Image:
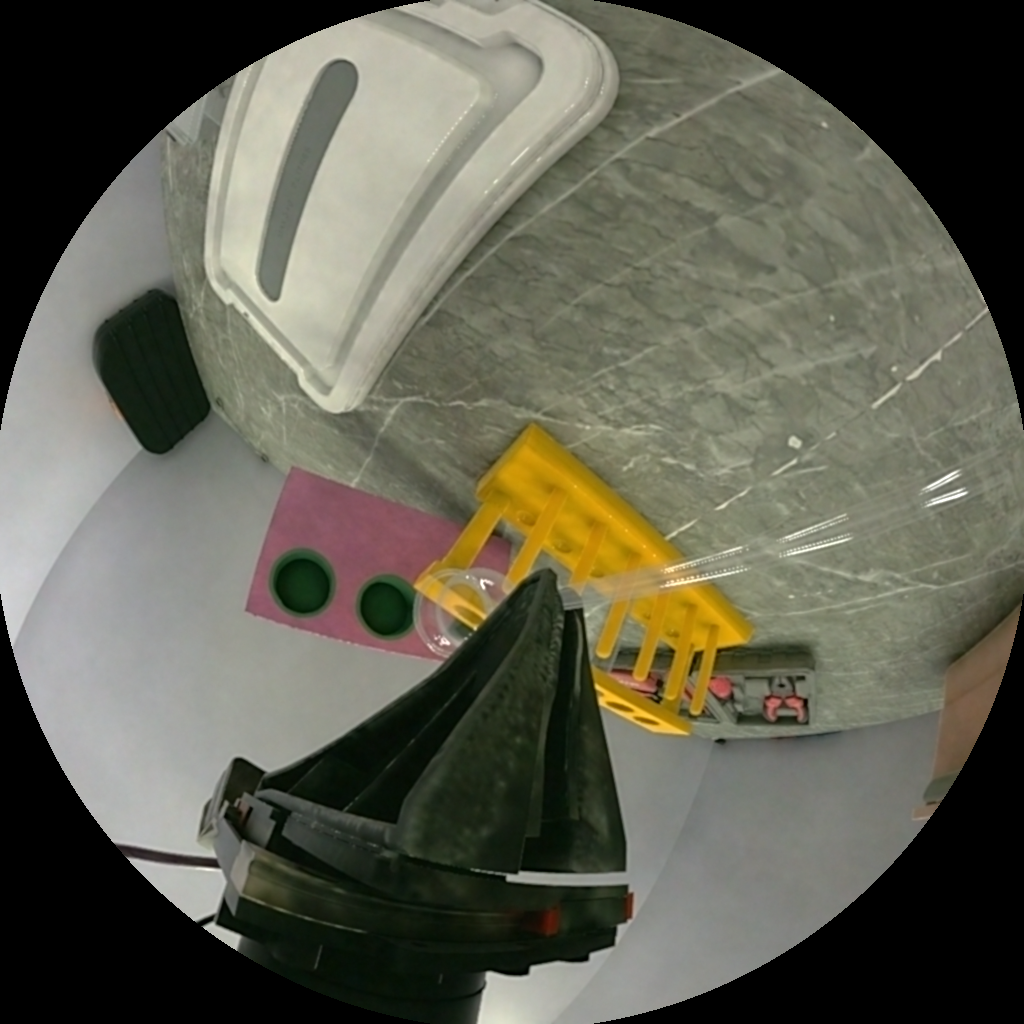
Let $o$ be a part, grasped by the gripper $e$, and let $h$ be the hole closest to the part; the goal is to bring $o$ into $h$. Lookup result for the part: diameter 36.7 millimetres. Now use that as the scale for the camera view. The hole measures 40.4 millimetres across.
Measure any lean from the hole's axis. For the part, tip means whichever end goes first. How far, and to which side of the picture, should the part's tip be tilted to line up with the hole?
6.7° to the right

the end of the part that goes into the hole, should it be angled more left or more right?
right

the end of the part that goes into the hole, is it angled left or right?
left

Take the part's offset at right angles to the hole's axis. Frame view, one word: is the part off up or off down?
down

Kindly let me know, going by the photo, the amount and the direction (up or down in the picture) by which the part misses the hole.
Down, 8.4 mm

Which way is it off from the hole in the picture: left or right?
Right

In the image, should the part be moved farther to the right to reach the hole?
No
